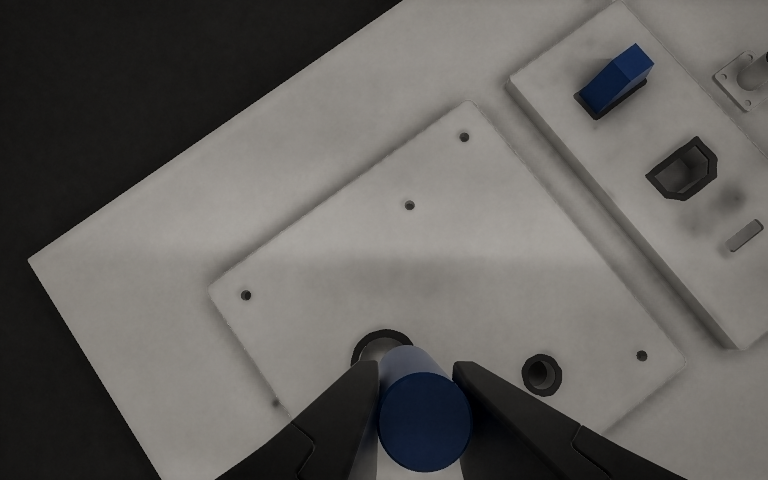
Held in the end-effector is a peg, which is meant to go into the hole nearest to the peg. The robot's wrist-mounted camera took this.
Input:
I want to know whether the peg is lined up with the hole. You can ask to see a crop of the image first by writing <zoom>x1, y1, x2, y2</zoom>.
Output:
<zoom>340, 300, 500, 460</zoom>
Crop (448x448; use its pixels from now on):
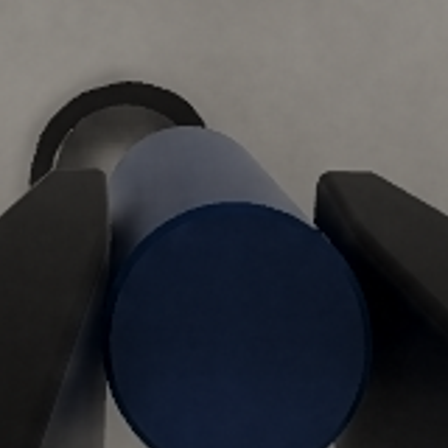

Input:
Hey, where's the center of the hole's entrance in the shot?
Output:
(125, 181)

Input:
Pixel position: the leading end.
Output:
(187, 212)

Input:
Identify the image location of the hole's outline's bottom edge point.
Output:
(125, 260)

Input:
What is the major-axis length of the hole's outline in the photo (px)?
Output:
155 px

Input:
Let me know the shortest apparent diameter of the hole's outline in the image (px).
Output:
150 px

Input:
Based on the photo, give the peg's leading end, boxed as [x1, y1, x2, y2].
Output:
[102, 125, 273, 301]

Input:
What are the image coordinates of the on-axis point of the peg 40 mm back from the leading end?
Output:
(225, 308)

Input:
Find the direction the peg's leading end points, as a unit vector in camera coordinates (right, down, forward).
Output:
[-0.02, 0.11, 0.99]

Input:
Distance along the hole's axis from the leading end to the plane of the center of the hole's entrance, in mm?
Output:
Hard to tell from nearly end-on: about 26 to 43 mm. A side view would help.

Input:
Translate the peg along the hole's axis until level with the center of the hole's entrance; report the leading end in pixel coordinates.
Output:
(183, 189)

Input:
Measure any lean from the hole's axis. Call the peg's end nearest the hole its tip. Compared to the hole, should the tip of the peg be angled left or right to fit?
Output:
Right.

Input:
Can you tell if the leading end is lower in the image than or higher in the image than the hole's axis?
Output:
lower

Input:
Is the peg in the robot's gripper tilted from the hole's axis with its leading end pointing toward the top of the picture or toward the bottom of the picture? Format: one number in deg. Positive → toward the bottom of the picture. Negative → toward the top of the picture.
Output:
-4

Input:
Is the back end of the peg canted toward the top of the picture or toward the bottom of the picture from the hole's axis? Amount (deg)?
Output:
down, 4°
